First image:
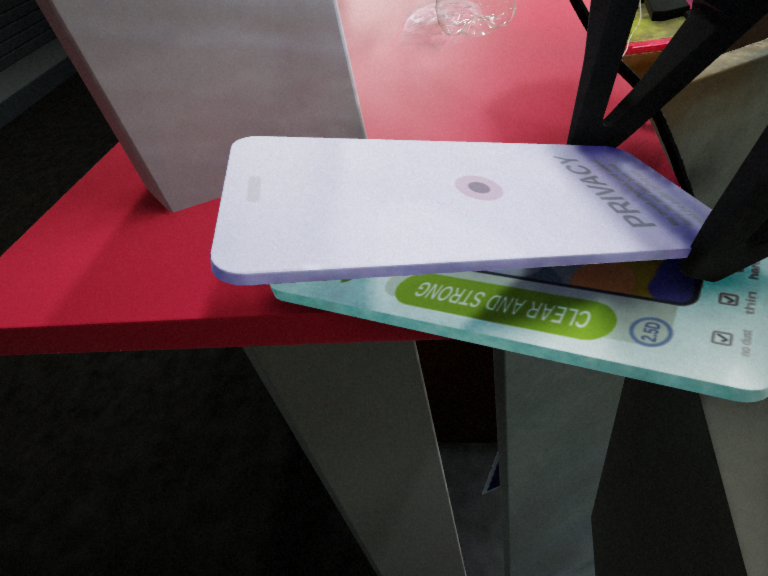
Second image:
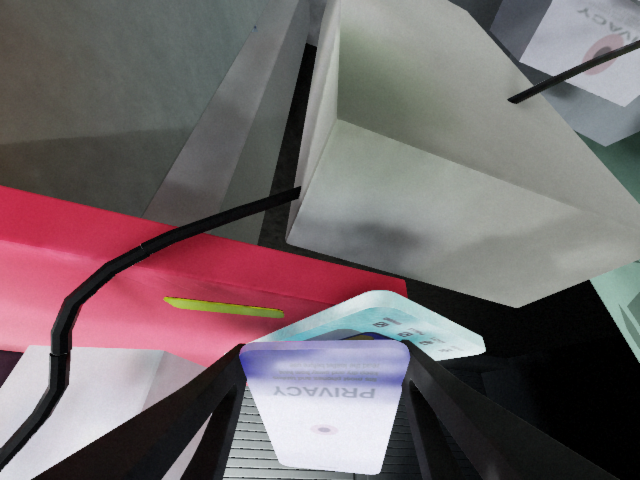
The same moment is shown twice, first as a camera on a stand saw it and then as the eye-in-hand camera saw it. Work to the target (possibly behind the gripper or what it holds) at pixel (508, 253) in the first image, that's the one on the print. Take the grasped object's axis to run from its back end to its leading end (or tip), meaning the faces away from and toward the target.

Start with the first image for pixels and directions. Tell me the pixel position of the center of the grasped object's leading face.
(476, 199)
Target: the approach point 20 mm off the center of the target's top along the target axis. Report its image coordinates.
(508, 204)
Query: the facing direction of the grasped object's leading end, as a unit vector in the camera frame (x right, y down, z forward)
[-0.13, 0.76, 0.64]
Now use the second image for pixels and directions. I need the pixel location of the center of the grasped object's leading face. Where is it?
(325, 421)
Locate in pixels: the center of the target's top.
(321, 360)
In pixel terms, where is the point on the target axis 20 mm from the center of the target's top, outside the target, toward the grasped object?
(319, 402)
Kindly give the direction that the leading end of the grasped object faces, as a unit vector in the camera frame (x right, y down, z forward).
[0.06, -0.58, 0.81]
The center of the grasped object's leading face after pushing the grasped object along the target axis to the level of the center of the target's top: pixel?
(327, 364)
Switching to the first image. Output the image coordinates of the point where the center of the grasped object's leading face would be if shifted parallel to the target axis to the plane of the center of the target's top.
(481, 267)
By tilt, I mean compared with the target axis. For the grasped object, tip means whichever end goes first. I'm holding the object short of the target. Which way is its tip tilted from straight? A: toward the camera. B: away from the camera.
A
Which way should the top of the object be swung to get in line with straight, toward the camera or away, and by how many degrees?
Toward the camera, 6°
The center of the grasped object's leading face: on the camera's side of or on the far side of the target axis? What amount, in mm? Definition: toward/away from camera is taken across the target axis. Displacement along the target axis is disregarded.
Camera's side, 7 mm
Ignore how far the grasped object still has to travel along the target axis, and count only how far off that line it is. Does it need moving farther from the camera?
Yes.
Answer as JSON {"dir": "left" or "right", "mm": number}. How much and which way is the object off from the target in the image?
{"dir": "left", "mm": 9}
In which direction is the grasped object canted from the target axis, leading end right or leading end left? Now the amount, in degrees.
Left, 18°
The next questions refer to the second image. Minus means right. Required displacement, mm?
3 mm
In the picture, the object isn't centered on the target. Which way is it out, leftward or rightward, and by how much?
Rightward, 3 mm
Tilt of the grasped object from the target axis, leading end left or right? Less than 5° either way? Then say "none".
none
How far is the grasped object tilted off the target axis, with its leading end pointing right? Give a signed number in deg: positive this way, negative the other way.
0
